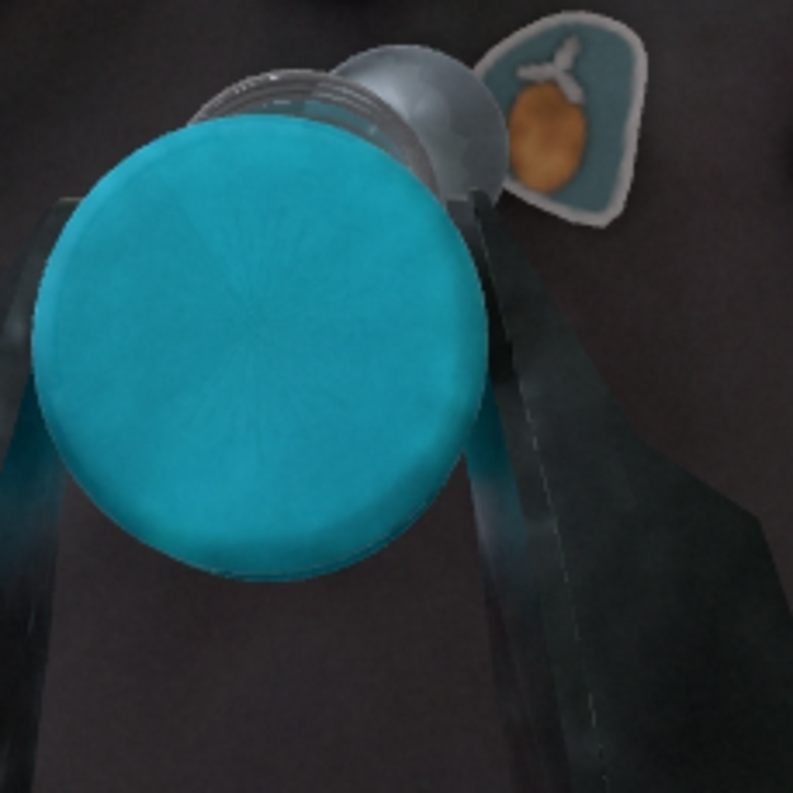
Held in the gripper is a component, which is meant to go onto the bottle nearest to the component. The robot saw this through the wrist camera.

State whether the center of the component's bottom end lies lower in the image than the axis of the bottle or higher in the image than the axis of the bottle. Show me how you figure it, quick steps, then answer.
Leading end at (266, 359), bottle at (295, 195)
Gap along the axis ≈ 9.0 mm
Pushed straight on, it lands at (271, 371)
Its miss has a component of 174.9 px down in the image
Scale that way ≈ 11.37 px/mm
Offset = 174.9 / 11.37 = 15.4 mm
Answer: Lower
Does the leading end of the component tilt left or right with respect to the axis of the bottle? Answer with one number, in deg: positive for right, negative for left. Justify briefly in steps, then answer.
Leading end at (266, 359)
10 mm back along its center line: (260, 341)
If it were straight, that would be at (260, 342)
The difference has a component of 0.4 px right
At about 14.34 px/mm, that's 0.4 / 14.34 = 0.0 mm
Its upper end leans asin(0.0 / 10) = 0° that way
Answer: 0
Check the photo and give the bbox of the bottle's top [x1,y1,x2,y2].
[163, 69, 432, 332]
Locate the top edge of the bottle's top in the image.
(293, 68)
